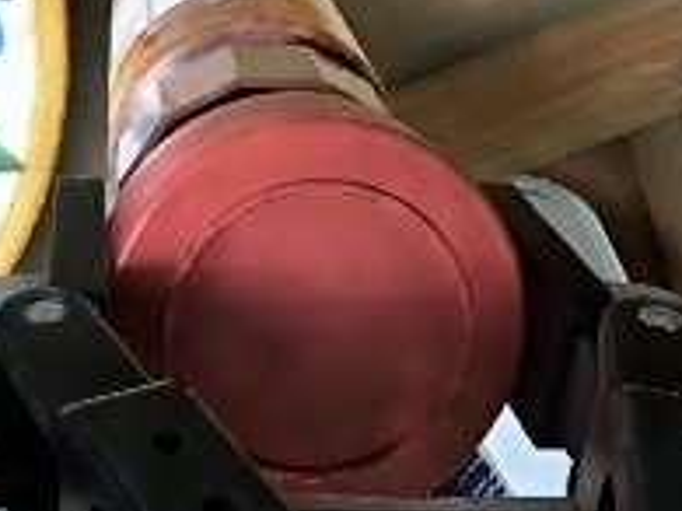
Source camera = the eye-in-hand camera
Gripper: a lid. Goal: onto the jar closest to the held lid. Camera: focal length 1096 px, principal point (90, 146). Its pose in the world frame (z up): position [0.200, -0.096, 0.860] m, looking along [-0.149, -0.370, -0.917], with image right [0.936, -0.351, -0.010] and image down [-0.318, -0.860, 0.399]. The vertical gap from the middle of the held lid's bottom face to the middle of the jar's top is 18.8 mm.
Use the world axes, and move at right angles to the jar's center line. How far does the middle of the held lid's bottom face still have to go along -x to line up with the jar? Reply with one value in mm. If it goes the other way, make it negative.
0.0
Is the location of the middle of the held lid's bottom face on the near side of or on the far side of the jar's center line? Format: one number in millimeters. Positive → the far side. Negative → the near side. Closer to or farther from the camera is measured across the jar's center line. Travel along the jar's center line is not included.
0.8
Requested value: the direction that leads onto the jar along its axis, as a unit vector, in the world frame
[0.00, 0.00, -1.00]
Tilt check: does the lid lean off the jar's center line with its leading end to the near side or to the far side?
Far side
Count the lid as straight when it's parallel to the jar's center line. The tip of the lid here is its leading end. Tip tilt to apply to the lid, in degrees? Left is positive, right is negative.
-5°
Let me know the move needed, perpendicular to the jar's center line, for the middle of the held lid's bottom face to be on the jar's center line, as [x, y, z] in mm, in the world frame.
[0.0, 0.8, 0.0]
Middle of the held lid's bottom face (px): (288, 285)
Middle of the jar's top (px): (269, 221)
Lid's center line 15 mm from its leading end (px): (310, 319)
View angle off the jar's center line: 29°
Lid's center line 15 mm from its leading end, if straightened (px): (306, 343)
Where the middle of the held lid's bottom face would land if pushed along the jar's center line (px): (270, 225)
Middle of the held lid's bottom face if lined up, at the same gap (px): (287, 281)
